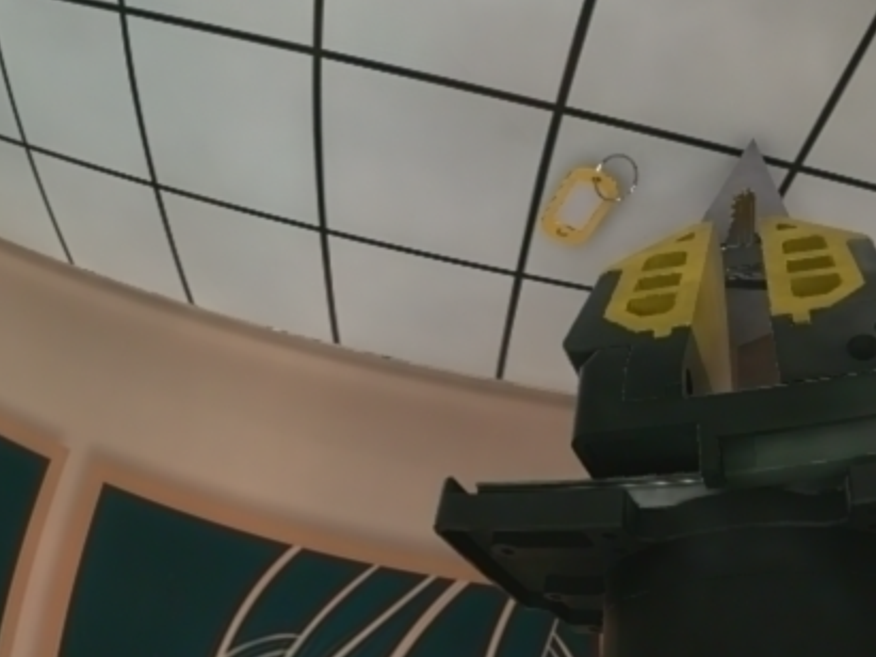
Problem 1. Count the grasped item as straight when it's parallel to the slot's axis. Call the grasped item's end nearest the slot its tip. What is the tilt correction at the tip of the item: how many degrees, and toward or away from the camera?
17° toward the camera

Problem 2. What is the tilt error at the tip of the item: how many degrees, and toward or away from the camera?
17° away from the camera

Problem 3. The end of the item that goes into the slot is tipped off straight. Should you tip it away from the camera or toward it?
toward

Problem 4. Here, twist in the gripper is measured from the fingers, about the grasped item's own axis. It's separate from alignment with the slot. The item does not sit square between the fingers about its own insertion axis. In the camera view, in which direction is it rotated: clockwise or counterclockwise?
Counterclockwise

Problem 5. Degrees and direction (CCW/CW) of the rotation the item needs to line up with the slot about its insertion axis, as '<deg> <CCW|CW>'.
14 CW
